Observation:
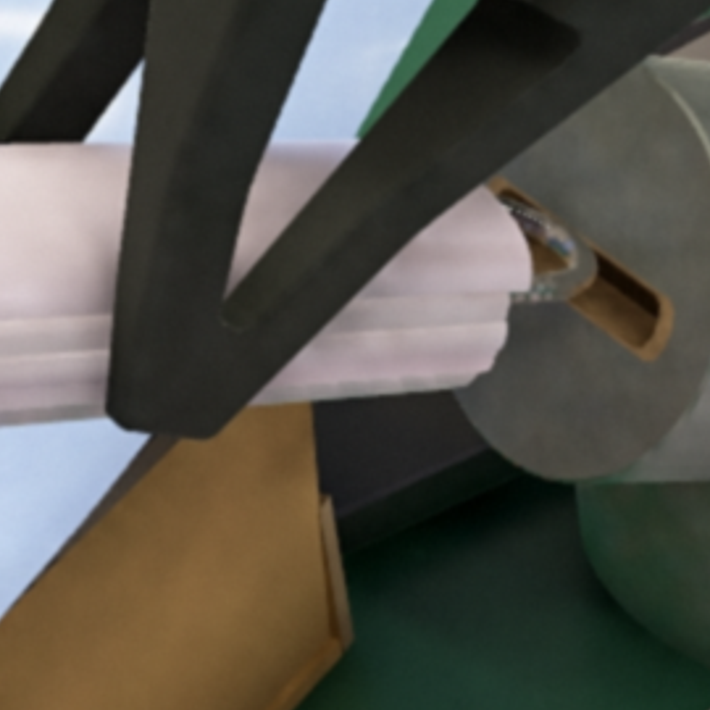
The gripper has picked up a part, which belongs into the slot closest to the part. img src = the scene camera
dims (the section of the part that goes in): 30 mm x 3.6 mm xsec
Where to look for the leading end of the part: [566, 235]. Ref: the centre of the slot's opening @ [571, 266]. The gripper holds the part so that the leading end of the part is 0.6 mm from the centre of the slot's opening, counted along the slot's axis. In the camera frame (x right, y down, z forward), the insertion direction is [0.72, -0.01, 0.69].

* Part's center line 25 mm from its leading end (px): [422, 241]
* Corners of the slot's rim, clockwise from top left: [501, 181], [665, 301], [644, 356], [481, 234]
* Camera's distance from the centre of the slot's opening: 42.3 cm
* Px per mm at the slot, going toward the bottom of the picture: 7.8
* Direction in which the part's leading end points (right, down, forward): [0.72, -0.08, 0.69]
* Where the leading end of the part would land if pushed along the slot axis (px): [569, 235]
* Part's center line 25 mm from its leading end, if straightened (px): [422, 227]
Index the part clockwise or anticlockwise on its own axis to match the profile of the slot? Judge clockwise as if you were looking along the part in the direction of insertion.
Clockwise
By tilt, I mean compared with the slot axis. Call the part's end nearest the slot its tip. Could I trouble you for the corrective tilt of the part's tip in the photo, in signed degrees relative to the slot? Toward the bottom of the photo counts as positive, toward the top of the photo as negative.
+4°
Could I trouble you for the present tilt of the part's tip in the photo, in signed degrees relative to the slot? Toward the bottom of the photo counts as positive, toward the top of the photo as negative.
-4°
